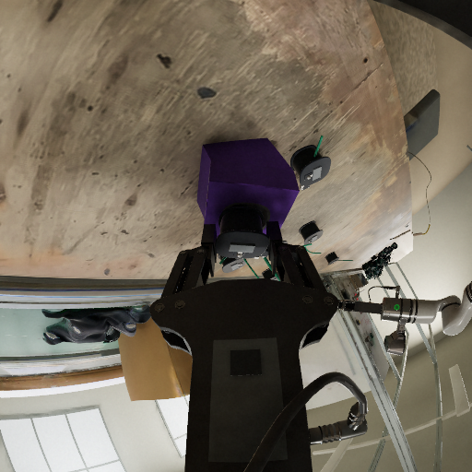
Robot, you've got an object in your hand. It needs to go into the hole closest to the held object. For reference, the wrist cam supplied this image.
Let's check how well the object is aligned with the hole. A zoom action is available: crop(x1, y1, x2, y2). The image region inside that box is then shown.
crop(190, 180, 300, 290)
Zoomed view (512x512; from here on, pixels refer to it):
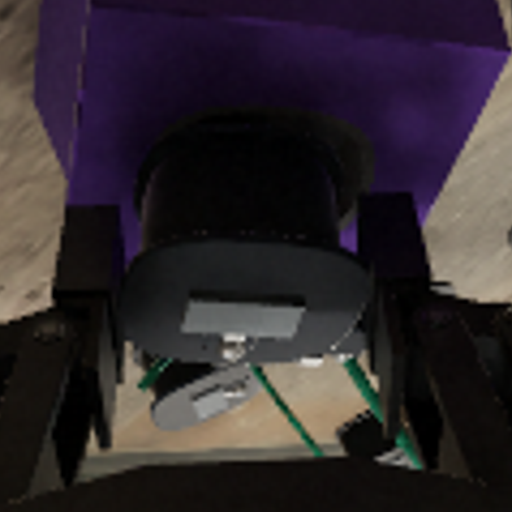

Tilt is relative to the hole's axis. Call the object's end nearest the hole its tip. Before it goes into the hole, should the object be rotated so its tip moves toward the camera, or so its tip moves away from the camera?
It should be rotated so its tip moves away from the camera.

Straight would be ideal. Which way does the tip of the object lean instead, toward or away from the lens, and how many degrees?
Toward the lens, 3°

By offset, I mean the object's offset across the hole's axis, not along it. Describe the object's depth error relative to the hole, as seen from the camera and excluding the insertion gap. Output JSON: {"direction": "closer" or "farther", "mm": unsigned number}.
{"direction": "closer", "mm": 2.0}

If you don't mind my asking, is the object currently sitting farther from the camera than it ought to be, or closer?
closer

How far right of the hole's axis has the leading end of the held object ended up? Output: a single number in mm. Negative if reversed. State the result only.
-3.2

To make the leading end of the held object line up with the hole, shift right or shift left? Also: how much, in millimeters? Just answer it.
3.2 mm right

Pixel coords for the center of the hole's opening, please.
[257, 184]

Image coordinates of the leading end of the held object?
[237, 187]

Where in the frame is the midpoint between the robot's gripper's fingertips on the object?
[240, 253]

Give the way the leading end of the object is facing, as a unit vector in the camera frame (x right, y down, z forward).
[-0.02, -0.85, 0.53]

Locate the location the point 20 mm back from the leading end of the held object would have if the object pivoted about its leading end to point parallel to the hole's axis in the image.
[242, 296]

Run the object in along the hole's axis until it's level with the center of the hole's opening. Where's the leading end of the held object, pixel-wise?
[236, 176]
